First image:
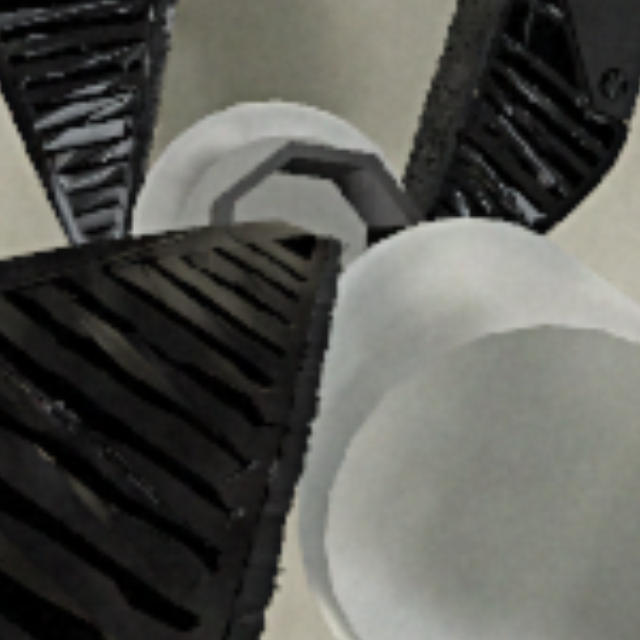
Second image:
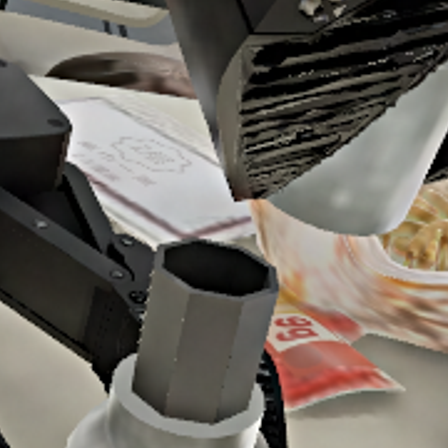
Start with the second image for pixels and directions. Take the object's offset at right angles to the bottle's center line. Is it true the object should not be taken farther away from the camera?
Yes
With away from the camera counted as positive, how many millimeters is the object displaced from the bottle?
2.5 mm
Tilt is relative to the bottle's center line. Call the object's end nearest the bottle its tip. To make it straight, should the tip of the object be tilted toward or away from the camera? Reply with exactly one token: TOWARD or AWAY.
TOWARD
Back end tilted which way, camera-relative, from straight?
Toward the camera.
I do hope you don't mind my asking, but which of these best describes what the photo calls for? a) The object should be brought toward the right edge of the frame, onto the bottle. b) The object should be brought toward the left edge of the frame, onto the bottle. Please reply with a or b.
b
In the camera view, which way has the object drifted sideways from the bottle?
To the right
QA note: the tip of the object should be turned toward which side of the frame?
Right
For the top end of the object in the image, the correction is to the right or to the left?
left
